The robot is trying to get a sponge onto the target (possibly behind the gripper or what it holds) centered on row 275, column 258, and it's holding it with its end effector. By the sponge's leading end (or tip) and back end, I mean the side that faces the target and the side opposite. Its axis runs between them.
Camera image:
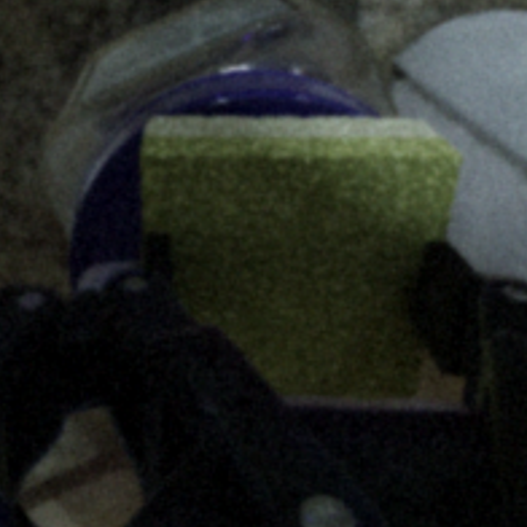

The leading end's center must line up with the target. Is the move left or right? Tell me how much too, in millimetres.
left, 1.1 mm
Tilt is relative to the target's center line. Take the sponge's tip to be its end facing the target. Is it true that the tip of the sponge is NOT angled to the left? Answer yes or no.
yes
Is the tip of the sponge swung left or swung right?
It's swung right.
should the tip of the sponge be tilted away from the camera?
yes
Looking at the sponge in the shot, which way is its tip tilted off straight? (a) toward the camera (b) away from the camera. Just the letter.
a
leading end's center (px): (269, 302)
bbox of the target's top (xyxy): [70, 94, 448, 427]
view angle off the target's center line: 33.1 degrees
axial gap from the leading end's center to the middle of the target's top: 12.8 mm
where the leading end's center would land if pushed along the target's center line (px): (262, 276)
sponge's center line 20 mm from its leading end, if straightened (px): (281, 350)
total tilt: 5.8 degrees
